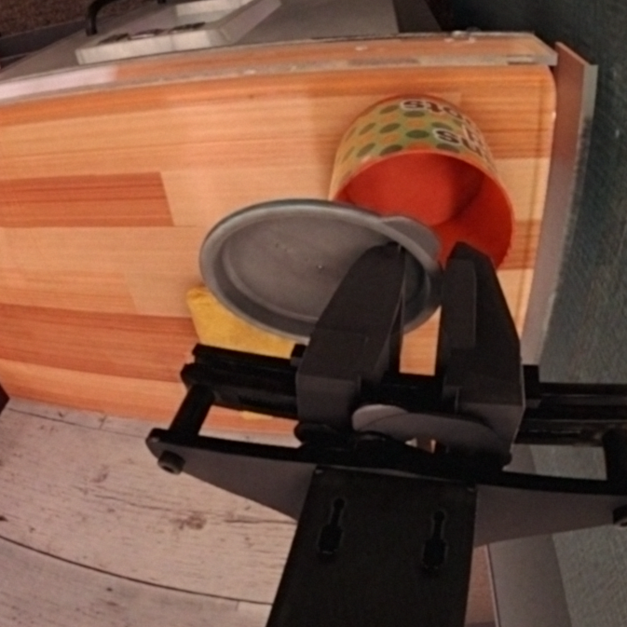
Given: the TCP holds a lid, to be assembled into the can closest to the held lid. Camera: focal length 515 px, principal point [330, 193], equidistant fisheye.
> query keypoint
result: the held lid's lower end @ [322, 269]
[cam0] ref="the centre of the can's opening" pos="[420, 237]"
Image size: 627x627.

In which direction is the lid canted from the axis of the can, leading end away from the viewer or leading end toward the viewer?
toward

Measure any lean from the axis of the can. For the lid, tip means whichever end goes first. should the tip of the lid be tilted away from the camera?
yes

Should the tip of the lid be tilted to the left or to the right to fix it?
The tip should be tilted to the left.

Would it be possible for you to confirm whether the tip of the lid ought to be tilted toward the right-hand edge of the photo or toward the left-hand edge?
It ought to be tilted toward the left-hand edge.

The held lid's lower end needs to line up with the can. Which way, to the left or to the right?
right

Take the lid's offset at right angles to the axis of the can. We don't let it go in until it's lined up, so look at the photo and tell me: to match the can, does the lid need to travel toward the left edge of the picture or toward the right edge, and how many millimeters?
Toward the right edge, 28.8 mm

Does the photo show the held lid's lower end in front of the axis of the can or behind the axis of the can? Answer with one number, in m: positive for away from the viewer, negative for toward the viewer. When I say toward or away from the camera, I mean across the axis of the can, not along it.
-0.0086

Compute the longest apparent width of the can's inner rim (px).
185

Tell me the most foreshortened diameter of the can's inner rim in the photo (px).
154

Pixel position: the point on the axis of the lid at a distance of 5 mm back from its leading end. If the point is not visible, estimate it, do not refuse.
[320, 284]

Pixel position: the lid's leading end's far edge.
[328, 320]

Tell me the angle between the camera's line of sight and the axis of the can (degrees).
35

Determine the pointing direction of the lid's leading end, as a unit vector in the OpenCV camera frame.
[0.11, -0.71, 0.69]

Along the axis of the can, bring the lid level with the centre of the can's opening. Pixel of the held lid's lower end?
[332, 213]

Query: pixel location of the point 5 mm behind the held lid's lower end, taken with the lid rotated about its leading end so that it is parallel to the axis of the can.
[320, 280]

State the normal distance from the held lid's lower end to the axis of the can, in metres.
0.0301
